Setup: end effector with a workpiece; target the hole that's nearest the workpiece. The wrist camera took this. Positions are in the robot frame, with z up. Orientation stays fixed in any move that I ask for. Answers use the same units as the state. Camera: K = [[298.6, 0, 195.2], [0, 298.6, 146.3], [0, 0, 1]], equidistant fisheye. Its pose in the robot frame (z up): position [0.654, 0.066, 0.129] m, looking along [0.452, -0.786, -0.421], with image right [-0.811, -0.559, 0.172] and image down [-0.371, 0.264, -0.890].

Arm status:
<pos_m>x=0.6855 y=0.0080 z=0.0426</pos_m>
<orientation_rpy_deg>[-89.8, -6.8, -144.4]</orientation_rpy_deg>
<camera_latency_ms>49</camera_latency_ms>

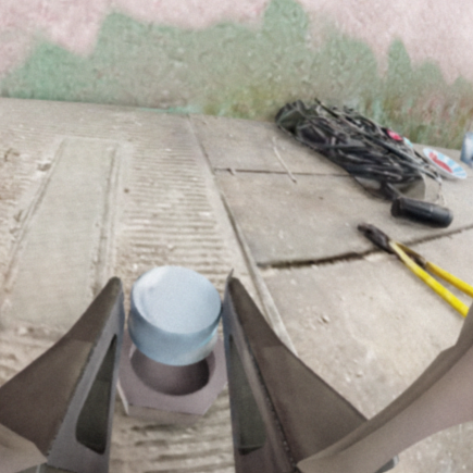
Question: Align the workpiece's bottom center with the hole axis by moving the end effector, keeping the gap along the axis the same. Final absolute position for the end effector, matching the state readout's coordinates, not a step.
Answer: x=0.6806 y=0.0104 z=0.0426
